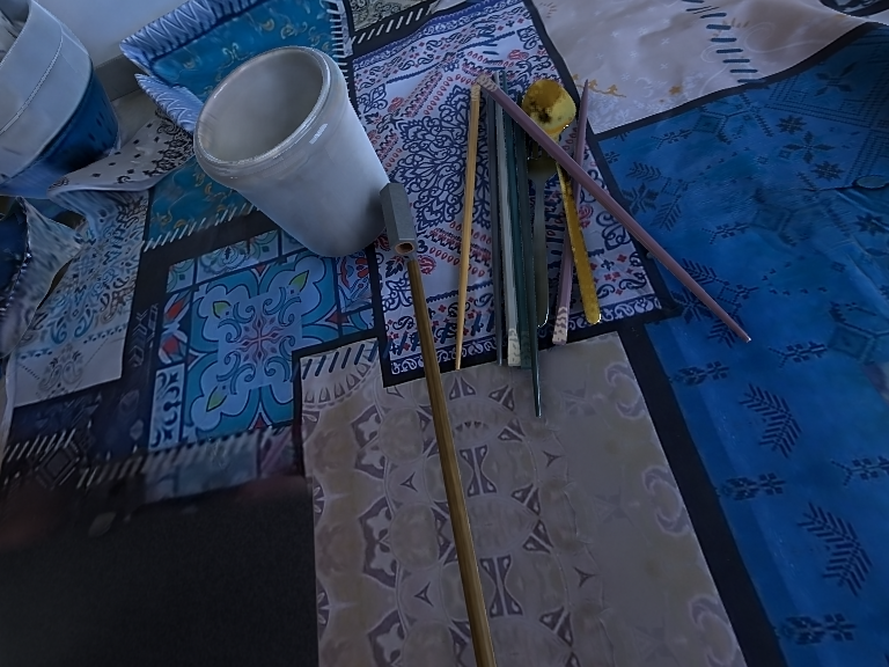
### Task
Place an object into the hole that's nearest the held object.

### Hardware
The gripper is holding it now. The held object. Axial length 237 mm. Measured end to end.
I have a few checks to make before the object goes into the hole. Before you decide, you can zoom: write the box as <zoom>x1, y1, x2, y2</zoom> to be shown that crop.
<zoom>350, 180, 470, 300</zoom>
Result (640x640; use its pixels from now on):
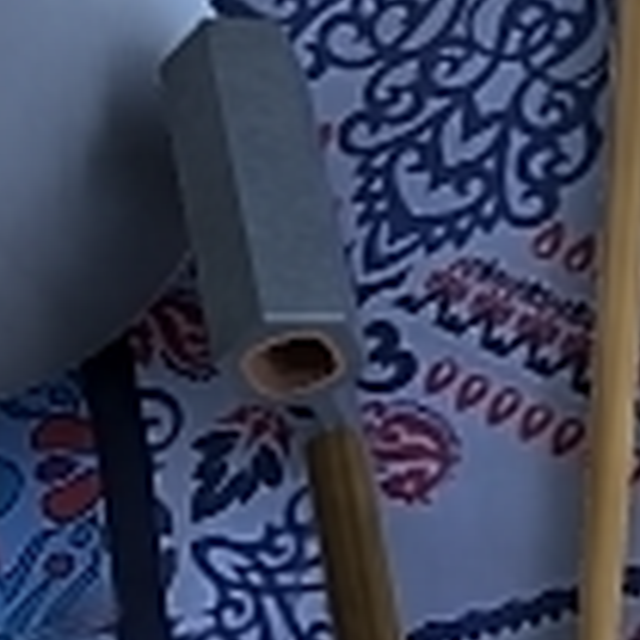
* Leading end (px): (334, 446)
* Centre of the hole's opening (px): (293, 365)
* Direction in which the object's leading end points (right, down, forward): [-0.18, -0.84, 0.52]
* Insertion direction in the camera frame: [-0.21, -0.92, 0.35]
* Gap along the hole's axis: 14.3 mm
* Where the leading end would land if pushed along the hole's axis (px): (312, 343)
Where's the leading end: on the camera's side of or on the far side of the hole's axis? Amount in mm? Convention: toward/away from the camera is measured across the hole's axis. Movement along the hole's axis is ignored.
Camera's side, 3.5 mm
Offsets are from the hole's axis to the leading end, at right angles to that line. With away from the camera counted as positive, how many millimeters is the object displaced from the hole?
-3.5 mm
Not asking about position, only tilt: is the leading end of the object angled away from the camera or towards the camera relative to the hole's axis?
Away
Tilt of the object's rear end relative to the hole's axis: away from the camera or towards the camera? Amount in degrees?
Towards, 10.8°
